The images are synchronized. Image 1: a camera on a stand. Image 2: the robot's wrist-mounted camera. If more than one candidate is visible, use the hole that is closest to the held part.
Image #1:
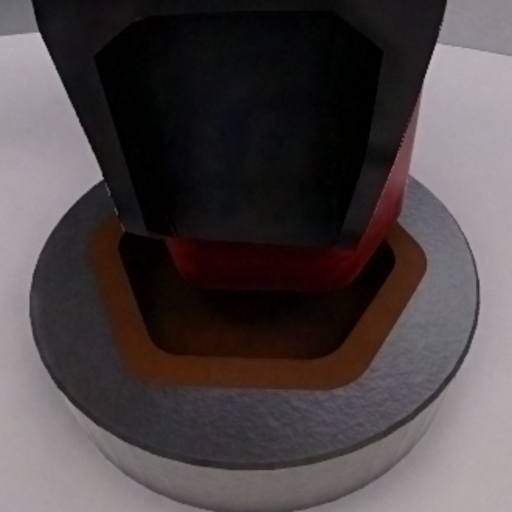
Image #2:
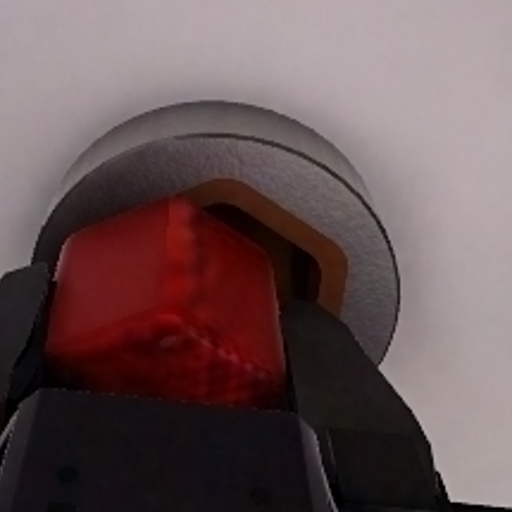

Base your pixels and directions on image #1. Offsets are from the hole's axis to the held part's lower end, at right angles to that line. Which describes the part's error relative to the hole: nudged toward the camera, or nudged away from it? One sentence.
It's nudged away from the camera.

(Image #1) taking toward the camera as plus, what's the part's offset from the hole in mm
-9.1 mm

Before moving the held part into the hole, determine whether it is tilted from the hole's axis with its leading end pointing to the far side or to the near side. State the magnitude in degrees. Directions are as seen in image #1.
Far side, 0.4°

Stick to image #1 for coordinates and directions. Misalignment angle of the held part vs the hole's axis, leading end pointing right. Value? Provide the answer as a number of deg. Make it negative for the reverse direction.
-0.1
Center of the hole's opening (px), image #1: [252, 249]
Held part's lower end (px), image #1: [270, 206]
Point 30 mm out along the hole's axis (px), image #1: [241, 74]
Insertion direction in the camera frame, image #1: [0.10, 0.64, 0.76]
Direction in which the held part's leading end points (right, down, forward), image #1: [0.09, 0.63, 0.77]
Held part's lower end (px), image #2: [163, 292]
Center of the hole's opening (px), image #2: [209, 305]
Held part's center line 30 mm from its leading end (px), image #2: [156, 389]
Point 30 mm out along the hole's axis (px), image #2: [211, 403]
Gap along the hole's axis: 1.2 mm
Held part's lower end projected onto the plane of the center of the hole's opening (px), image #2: [163, 289]
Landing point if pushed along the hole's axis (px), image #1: [270, 211]

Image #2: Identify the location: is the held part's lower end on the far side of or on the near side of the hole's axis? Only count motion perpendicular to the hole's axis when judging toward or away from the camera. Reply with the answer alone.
Near side
